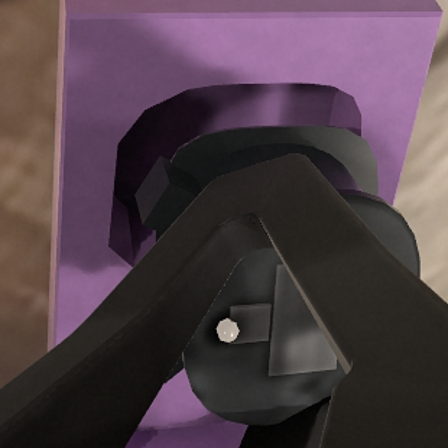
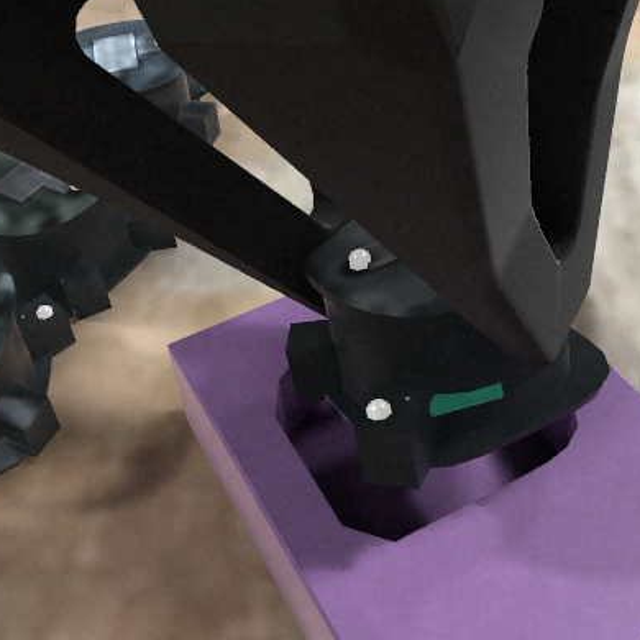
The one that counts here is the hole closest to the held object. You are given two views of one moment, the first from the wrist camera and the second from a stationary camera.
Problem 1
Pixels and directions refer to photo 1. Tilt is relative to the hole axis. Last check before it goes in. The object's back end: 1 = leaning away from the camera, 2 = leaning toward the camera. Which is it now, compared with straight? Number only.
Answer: 2
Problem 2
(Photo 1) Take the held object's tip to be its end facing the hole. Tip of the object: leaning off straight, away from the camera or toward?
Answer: Away
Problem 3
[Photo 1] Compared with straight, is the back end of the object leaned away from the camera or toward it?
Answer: Toward the camera
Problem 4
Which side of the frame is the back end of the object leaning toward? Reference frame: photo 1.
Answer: Right
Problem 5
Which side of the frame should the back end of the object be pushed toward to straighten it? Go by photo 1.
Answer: Left
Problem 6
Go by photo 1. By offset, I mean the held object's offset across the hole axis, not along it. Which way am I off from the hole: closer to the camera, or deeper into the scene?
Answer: Deeper into the scene.
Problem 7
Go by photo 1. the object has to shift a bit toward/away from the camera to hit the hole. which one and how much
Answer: toward, 4.2 mm
